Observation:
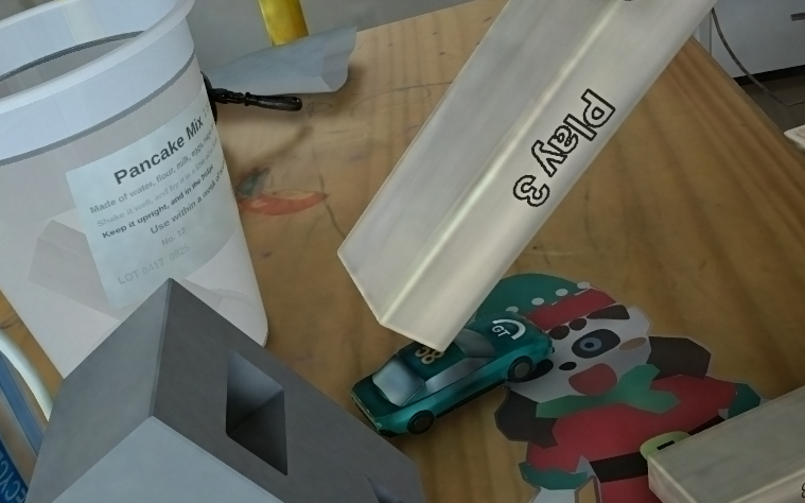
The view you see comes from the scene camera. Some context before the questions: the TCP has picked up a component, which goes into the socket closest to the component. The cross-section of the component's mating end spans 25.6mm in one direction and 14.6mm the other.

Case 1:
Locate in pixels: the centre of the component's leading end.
x=386, y=301
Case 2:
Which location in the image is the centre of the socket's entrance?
x=256, y=409
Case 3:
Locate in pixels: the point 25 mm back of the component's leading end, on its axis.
x=471, y=185
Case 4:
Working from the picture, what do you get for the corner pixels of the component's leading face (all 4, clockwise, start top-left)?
x=334, y=252, x=393, y=281, x=443, y=355, x=378, y=325
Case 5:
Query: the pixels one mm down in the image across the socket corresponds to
5.2
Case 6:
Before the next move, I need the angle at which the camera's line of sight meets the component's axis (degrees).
75
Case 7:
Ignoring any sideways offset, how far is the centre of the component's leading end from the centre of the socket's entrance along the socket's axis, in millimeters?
33.8 mm
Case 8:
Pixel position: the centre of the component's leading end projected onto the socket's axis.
x=387, y=302
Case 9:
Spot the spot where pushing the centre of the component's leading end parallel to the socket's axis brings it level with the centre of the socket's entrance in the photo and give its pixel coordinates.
x=256, y=408
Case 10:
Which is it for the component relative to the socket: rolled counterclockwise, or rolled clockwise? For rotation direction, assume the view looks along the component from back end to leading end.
counterclockwise
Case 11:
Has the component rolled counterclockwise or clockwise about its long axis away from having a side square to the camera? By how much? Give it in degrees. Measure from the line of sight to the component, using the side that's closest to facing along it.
34° counterclockwise
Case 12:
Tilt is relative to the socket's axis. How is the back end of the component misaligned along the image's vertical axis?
Tilted up
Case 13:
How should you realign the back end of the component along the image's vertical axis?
Tilt it down
